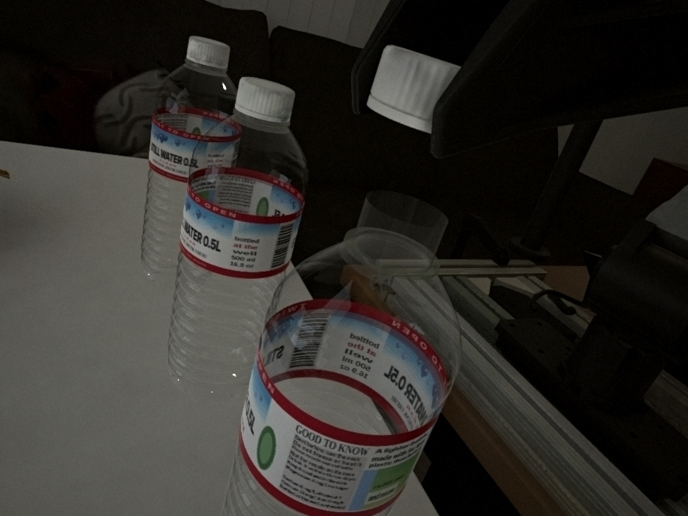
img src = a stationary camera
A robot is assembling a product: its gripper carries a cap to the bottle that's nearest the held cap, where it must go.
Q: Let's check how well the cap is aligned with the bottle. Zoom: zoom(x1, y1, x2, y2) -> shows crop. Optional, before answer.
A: zoom(290, 20, 610, 340)
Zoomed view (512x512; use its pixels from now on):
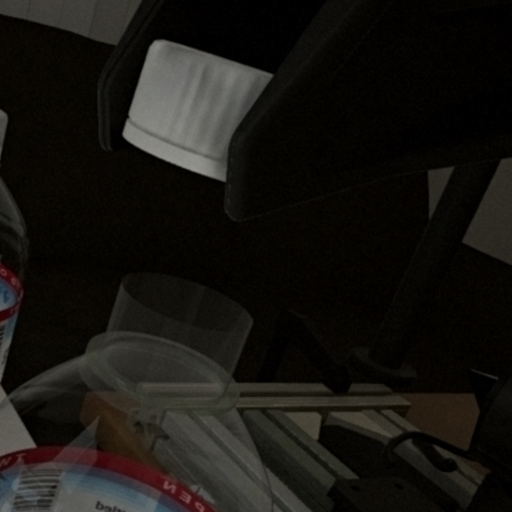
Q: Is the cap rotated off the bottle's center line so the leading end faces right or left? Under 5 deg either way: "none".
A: none
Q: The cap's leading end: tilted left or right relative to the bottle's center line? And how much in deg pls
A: Left, 1 deg
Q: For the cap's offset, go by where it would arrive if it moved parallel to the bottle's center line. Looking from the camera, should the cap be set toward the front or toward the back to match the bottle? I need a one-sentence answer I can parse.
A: It should be set toward the back.
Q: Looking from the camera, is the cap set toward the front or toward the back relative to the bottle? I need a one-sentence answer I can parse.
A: It is set toward the front.
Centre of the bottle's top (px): (164, 366)
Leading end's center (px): (209, 161)
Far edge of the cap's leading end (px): (214, 150)
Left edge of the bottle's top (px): (88, 340)
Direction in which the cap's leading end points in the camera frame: [-0.28, 0.86, 0.43]
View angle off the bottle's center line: 67 deg
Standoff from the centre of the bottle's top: 3.83 cm
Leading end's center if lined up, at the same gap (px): (236, 164)
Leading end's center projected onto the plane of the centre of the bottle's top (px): (137, 372)
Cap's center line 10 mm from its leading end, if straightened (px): (231, 96)
